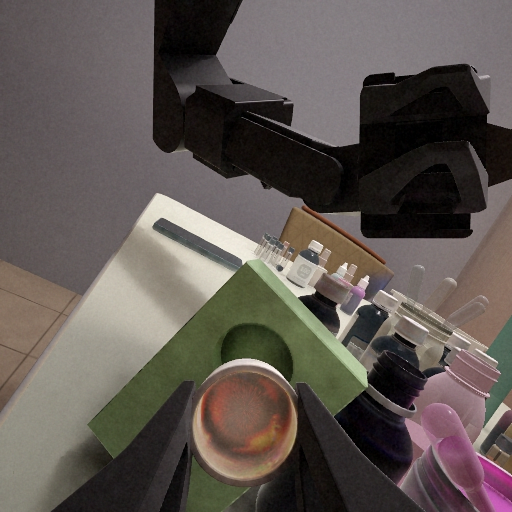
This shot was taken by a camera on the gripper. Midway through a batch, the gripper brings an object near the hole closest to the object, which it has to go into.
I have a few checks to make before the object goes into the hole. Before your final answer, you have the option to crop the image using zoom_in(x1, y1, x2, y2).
zoom_in(110, 270, 350, 510)
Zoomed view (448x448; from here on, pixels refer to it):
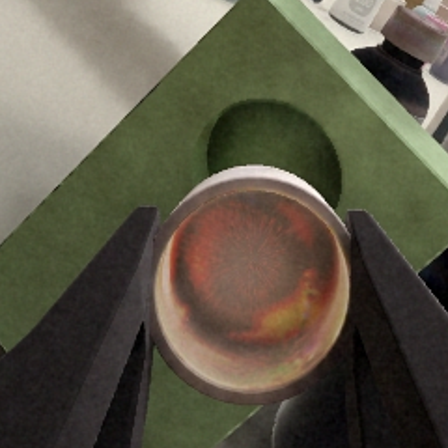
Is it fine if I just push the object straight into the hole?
No. Tilt the object's tail end 15° left and 7° down in the image, pivoting on its leading end. Shift the object 6.9 mm left and 2.1 mm up in the image. Then slide it straight in.
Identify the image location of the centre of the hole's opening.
(264, 175)
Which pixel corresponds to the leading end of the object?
(253, 255)
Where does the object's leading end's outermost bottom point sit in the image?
(253, 350)
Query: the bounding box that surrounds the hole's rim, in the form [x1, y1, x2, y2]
[191, 98, 341, 252]
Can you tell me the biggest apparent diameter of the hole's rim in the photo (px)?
159 px
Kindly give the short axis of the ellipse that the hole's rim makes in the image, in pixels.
145 px
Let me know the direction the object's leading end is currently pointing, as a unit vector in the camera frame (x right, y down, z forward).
[-0.02, 0.10, 0.99]
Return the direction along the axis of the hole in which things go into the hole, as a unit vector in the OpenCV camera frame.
[0.25, -0.03, 0.97]
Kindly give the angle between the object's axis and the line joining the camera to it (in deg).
15°
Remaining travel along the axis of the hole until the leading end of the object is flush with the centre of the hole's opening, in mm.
33.0 mm
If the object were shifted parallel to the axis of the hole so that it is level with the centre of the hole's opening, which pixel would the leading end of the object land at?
(298, 189)
